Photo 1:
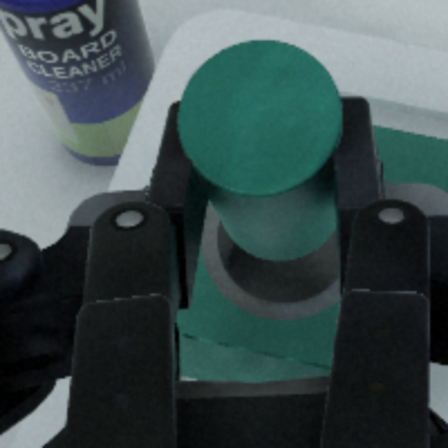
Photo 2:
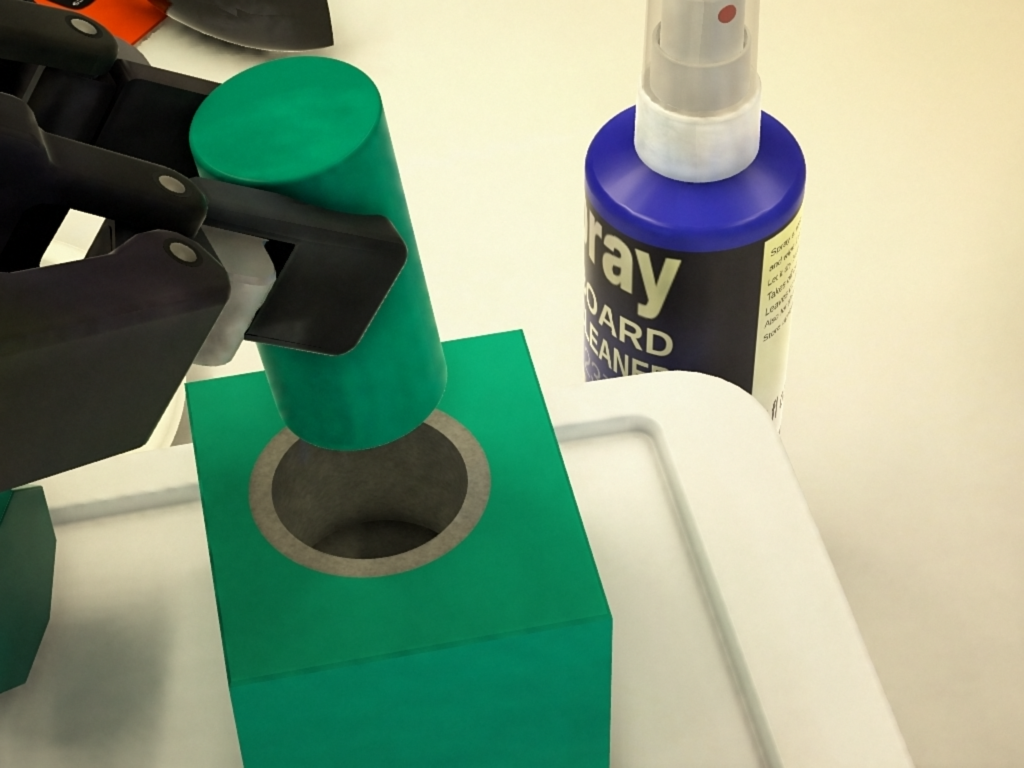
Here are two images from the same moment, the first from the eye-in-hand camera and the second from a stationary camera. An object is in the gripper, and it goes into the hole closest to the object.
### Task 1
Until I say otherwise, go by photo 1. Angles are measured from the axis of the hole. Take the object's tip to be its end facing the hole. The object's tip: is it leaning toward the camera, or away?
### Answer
away
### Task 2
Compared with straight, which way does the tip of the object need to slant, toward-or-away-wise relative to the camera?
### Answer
Toward the camera
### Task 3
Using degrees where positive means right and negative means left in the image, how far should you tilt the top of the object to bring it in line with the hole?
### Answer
2°
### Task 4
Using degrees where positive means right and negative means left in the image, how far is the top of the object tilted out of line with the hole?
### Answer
-2°
